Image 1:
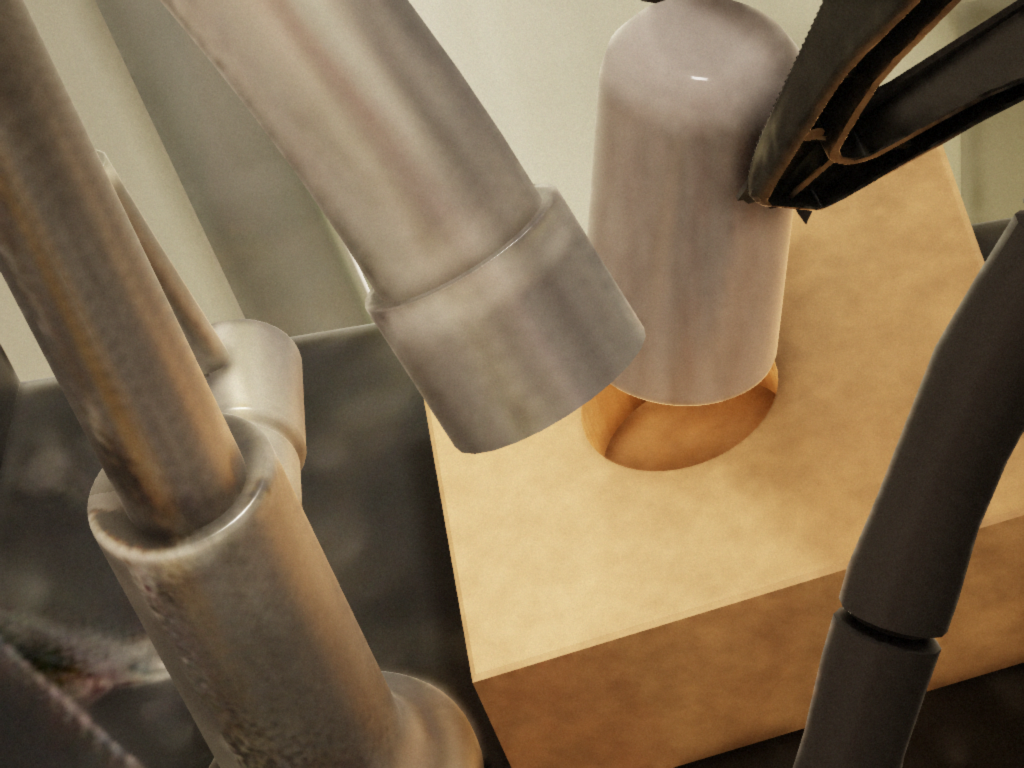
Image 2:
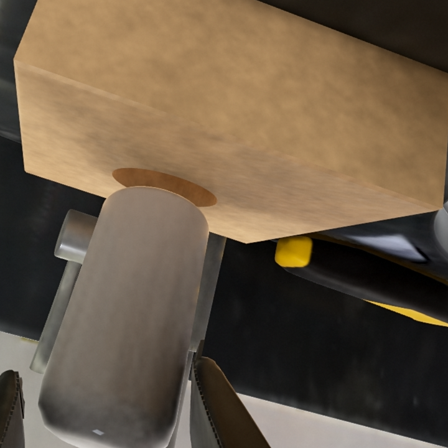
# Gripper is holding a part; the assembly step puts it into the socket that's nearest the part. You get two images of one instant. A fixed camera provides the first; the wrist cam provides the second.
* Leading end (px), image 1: (677, 350)
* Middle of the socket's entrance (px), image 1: (678, 395)
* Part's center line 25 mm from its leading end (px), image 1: (690, 210)
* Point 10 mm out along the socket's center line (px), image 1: (661, 348)
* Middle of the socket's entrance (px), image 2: (163, 188)
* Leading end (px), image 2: (156, 215)
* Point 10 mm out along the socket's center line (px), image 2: (154, 223)
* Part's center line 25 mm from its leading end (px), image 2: (133, 304)
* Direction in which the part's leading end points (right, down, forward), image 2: [0.25, -0.75, 0.61]
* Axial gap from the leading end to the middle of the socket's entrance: 8 mm
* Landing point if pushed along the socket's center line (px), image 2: (164, 186)
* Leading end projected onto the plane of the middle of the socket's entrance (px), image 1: (691, 389)

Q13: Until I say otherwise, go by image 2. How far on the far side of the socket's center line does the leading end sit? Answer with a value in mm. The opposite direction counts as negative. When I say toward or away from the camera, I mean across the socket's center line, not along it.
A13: -2

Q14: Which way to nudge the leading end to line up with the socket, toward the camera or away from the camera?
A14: Away

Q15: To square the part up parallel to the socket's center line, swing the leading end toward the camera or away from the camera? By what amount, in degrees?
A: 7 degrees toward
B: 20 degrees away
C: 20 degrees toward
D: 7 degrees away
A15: C

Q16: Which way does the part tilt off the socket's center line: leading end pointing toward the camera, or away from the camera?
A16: Away

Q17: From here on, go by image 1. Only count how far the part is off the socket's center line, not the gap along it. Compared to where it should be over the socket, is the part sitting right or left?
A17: right
